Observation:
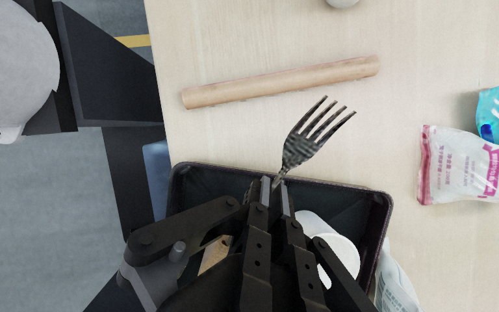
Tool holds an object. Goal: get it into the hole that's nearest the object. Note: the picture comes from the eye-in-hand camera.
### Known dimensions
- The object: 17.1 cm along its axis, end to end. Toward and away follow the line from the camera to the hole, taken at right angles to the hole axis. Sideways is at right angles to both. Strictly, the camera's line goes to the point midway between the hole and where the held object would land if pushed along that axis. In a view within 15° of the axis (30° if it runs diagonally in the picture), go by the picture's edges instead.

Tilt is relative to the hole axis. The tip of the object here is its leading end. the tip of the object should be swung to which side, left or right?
right

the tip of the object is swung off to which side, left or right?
left

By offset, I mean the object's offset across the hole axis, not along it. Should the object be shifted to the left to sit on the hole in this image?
Yes

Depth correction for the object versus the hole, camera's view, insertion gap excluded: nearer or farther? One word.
farther

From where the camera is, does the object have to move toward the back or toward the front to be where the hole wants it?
back

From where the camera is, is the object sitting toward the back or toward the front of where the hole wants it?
front
